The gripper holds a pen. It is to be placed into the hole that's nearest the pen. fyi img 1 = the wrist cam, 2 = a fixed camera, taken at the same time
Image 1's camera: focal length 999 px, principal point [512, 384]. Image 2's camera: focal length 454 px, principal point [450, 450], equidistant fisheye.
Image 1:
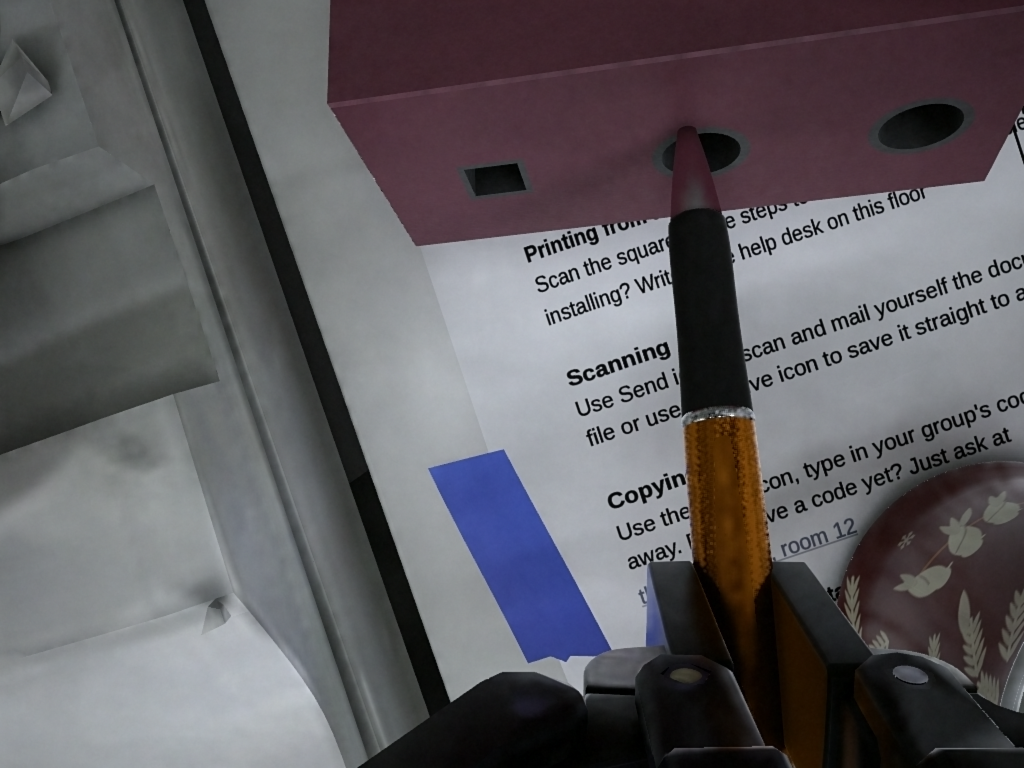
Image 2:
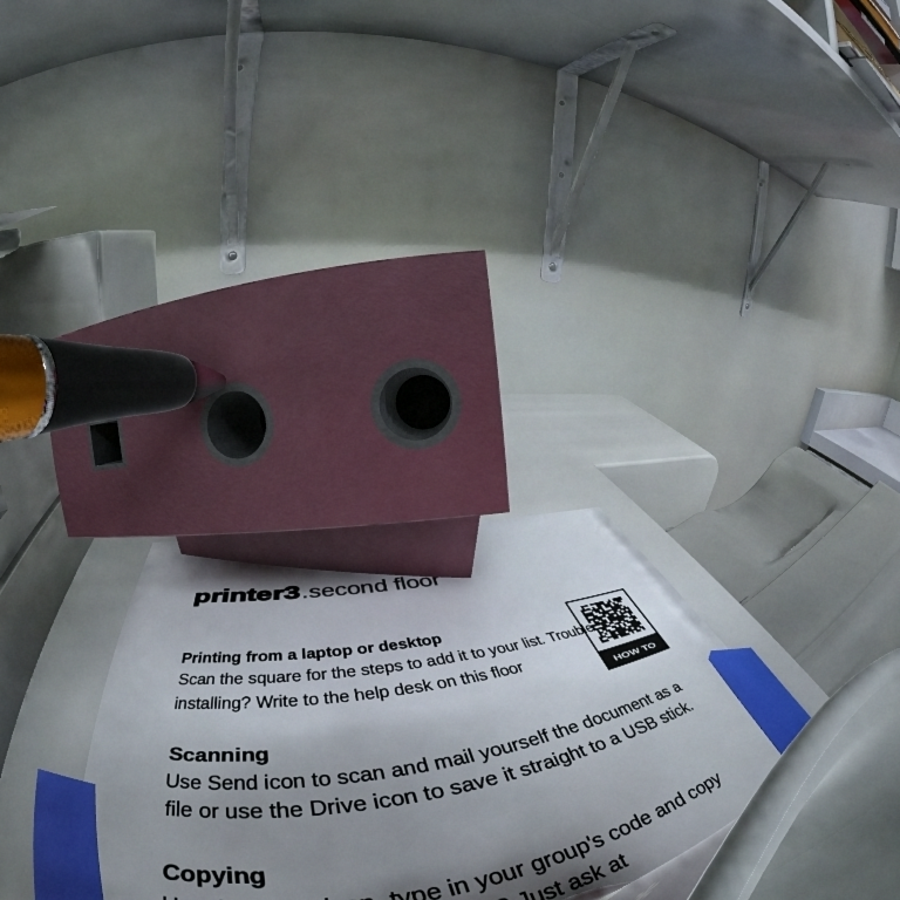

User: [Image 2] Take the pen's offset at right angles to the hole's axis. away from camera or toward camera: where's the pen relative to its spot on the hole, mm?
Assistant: away from camera, 3.4 mm

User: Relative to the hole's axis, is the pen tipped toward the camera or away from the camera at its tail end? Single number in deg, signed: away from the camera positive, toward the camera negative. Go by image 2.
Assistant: -0.3

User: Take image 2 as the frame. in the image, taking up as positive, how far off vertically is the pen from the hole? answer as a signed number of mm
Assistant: +9.8 mm

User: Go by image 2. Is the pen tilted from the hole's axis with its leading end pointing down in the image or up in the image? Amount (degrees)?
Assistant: 1.3° up

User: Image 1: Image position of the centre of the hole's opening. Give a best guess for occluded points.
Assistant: [700, 154]

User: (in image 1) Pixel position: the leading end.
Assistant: [686, 130]

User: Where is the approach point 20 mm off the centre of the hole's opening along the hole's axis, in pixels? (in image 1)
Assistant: [710, 248]

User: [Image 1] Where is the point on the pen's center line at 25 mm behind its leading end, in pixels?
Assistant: [699, 255]

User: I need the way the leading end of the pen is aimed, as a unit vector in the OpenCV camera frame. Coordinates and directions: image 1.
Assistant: [-0.04, -0.95, 0.30]

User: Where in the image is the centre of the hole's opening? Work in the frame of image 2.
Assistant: [235, 424]

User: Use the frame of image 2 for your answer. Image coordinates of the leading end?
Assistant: [219, 381]

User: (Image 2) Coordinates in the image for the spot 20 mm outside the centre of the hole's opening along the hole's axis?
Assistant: [189, 432]

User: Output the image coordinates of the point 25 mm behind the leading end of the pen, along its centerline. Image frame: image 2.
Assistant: [155, 381]

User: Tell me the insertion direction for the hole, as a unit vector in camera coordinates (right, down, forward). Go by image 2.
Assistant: [-0.01, -0.12, 0.99]

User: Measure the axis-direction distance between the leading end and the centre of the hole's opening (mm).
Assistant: 0.6

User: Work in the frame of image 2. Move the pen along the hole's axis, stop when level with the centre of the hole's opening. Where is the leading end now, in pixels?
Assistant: [221, 381]

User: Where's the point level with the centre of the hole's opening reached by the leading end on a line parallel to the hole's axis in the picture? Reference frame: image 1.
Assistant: [686, 127]
